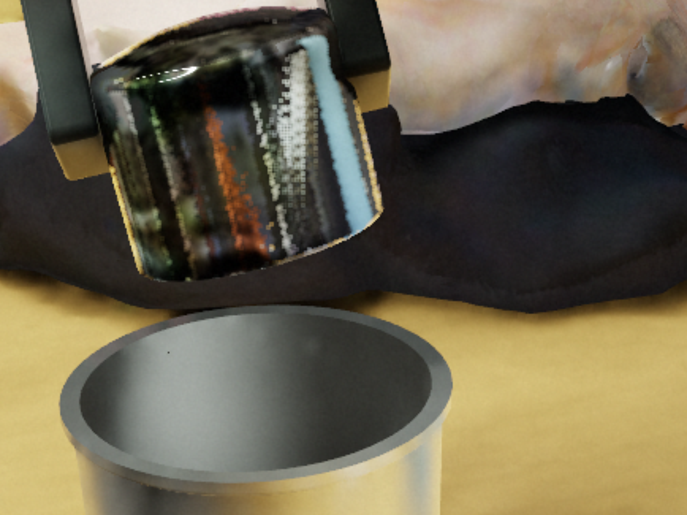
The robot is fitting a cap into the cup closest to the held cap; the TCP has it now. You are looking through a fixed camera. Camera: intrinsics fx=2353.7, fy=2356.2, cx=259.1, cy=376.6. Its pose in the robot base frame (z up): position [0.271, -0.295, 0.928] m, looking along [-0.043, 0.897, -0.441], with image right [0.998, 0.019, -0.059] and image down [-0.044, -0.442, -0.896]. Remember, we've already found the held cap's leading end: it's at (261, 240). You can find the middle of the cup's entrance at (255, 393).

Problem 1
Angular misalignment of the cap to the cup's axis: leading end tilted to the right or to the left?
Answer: Right
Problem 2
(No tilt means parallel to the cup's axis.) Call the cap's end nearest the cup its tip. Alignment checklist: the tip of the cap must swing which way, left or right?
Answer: left
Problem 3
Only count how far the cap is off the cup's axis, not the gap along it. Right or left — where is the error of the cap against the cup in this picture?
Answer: Right
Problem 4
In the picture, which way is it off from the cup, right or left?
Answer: right
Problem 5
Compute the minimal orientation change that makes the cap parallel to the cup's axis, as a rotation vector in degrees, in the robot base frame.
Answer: [9, 12, 0]
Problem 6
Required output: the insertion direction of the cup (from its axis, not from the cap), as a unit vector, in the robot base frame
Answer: [0.00, 0.00, -1.00]
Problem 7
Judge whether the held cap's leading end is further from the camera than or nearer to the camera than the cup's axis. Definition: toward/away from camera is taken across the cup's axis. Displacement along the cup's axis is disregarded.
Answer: Further
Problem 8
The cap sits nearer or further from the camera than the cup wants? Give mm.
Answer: Further, 11.6 mm.
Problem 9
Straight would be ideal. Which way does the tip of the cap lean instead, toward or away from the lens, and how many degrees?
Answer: Toward the lens, 10°
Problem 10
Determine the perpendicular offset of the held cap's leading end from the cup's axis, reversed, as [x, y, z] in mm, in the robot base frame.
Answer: [-1.8, -11.7, 0.0]
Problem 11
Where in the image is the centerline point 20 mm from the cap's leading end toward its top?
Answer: (226, 110)
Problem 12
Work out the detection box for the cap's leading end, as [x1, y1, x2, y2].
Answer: [139, 198, 384, 284]
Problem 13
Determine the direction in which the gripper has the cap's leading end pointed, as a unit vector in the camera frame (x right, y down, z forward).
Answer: [0.26, 0.93, 0.27]
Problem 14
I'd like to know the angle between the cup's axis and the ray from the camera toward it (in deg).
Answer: 63
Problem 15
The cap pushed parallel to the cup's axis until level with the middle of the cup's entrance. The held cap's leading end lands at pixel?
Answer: (269, 357)
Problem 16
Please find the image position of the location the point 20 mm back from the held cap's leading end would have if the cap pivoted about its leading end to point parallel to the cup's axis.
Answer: (253, 111)
